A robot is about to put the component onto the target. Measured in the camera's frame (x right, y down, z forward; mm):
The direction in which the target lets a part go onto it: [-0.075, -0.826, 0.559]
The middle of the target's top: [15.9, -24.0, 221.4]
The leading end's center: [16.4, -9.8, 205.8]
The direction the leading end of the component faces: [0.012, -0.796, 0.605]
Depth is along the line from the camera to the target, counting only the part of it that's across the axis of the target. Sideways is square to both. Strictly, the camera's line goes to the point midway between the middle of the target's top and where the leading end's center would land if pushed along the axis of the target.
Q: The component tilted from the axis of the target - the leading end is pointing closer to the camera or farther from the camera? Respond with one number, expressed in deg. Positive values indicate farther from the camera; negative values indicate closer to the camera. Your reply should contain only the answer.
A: 4
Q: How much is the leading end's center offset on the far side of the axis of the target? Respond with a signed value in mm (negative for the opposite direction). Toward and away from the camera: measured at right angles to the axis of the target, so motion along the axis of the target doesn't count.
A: -5.1
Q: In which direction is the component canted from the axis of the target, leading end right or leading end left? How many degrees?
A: Right, 4 degrees
